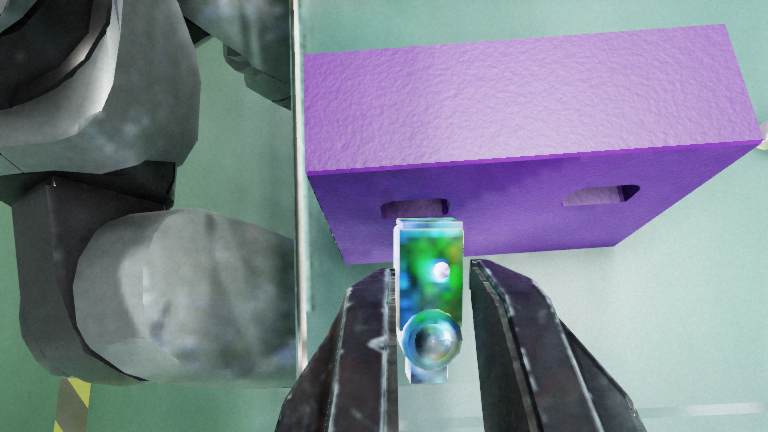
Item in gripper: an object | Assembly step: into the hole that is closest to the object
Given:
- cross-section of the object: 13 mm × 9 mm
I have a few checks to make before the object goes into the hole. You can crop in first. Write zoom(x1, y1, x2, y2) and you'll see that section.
zoom(310, 100, 600, 390)
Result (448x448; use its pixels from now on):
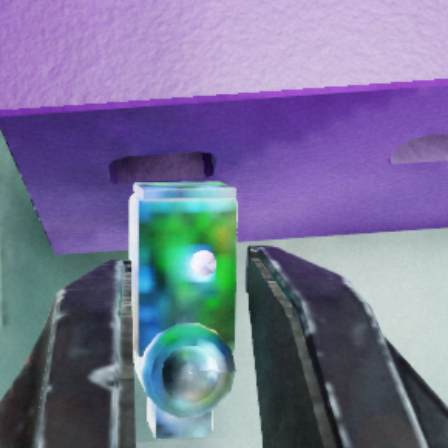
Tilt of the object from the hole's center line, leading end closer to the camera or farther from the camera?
closer
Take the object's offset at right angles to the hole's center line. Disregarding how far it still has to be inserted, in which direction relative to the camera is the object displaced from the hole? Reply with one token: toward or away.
toward
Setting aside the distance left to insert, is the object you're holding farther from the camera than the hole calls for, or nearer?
Nearer
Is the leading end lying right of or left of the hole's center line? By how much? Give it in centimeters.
0.26 cm right
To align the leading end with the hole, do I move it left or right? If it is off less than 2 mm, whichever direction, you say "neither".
left
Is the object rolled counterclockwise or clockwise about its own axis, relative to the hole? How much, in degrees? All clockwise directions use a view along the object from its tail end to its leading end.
8 degrees clockwise
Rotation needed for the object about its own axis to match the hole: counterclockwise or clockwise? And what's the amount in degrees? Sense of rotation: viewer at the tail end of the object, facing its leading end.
8 degrees counterclockwise
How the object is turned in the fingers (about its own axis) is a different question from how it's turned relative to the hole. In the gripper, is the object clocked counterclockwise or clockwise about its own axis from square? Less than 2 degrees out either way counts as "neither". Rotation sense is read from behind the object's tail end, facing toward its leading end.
clockwise
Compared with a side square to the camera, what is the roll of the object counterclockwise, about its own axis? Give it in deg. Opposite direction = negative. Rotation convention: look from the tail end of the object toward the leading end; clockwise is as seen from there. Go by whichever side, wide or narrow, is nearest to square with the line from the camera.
-12
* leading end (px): (183, 185)
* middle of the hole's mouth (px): (162, 167)
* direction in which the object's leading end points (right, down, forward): [0.00, -1.00, -0.10]
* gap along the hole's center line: 0.40 cm
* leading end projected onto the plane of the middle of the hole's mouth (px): (180, 155)
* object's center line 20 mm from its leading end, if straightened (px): (198, 344)
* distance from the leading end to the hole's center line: 0.48 cm
